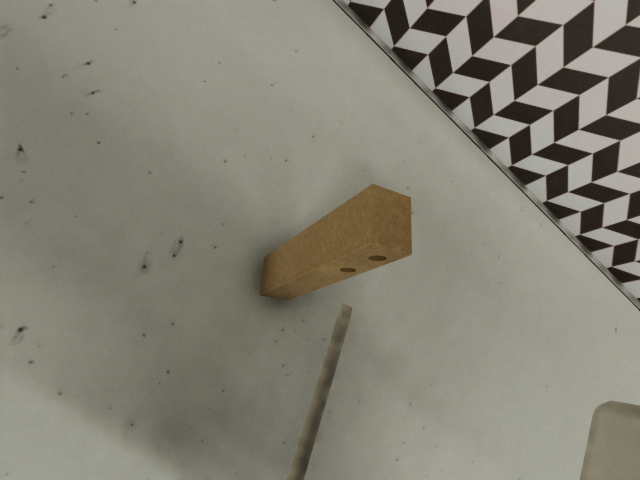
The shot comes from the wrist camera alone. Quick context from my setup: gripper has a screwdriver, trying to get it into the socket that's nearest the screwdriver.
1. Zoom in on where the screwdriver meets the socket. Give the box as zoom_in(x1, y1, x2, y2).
zoom_in(240, 210, 410, 380)
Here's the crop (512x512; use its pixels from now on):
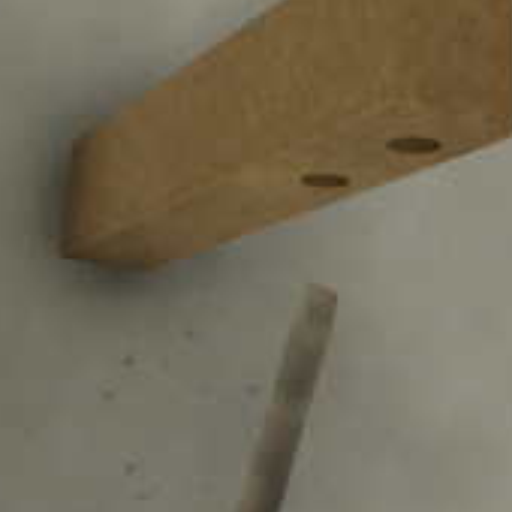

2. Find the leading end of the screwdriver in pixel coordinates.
(323, 287)

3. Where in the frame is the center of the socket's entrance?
(324, 181)

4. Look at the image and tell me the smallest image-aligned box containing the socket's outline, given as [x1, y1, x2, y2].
[300, 174, 348, 188]

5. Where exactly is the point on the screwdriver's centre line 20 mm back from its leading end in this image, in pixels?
(273, 452)

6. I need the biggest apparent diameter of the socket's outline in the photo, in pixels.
48 px

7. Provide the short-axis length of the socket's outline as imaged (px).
14 px

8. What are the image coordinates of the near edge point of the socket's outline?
(325, 174)

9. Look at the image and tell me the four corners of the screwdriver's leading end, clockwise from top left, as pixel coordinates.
(306, 280), (311, 278), (340, 294), (334, 295)

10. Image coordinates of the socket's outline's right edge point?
(348, 182)

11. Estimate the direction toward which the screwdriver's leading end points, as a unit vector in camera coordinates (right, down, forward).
[0.31, -0.83, 0.46]

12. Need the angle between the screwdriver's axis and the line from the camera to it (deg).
70°

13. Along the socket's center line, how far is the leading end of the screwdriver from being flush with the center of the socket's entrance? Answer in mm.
13 mm

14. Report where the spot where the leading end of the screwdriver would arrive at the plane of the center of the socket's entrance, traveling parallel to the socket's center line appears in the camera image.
(328, 181)

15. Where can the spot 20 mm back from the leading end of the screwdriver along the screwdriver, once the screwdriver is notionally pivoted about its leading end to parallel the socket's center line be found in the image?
(316, 464)

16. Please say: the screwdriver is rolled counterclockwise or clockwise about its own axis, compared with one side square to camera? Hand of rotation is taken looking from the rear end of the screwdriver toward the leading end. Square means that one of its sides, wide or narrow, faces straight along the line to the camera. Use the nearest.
Clockwise

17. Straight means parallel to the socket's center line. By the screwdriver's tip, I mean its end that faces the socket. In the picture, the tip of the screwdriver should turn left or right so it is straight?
left

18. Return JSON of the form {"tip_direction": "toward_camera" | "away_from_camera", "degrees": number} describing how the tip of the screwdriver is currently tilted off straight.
{"tip_direction": "away_from_camera", "degrees": 9}

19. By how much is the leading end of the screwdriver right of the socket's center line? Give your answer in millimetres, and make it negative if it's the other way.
0

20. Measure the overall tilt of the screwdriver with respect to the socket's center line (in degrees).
16°
